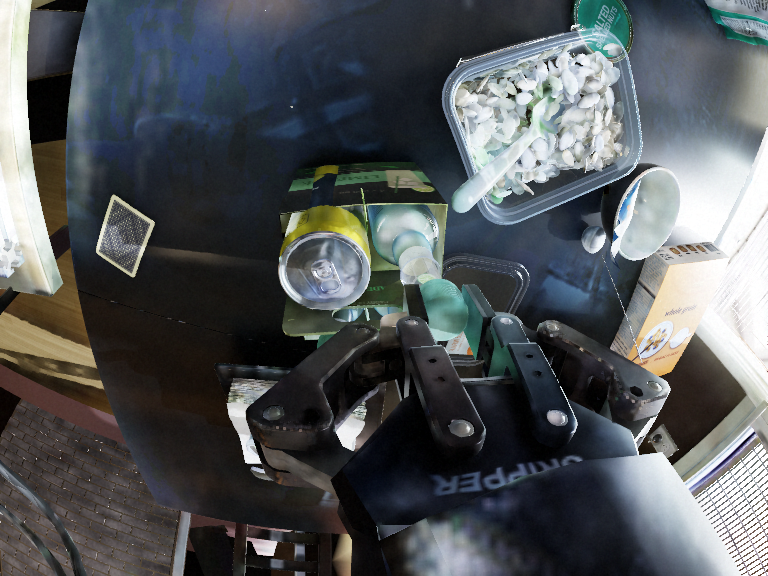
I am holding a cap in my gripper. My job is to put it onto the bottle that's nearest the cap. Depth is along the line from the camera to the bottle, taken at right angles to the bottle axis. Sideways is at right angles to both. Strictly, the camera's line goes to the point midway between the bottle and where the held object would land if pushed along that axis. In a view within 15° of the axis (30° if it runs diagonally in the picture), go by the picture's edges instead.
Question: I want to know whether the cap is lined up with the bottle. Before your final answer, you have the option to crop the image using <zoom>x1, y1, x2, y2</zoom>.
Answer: <zoom>370, 250, 470, 350</zoom>
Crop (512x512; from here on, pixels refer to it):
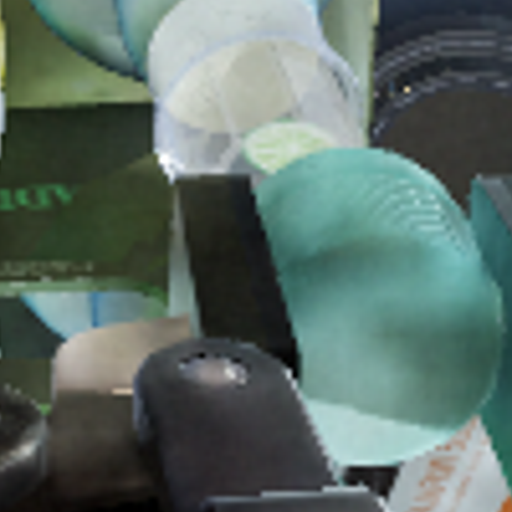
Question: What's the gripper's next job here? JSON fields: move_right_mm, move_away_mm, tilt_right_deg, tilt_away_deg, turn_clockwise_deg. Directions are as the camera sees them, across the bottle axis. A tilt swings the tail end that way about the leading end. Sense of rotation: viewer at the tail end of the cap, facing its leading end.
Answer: {"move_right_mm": -3.4, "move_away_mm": -0.4, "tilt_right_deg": 1, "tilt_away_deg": 13, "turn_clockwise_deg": 0}
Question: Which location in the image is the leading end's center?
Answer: (343, 258)
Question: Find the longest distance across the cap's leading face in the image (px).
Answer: 243 px
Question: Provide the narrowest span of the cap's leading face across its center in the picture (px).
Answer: 214 px
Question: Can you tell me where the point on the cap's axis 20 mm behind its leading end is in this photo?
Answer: (377, 352)
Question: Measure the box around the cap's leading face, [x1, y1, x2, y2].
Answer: [223, 145, 461, 364]
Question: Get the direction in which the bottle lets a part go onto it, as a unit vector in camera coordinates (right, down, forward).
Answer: [-0.11, -0.57, 0.81]
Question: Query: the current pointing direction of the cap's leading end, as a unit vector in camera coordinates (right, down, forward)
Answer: [-0.02, -0.40, 0.91]
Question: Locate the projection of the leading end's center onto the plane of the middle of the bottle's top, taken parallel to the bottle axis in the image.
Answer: (317, 192)
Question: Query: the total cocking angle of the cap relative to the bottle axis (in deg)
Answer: 13°
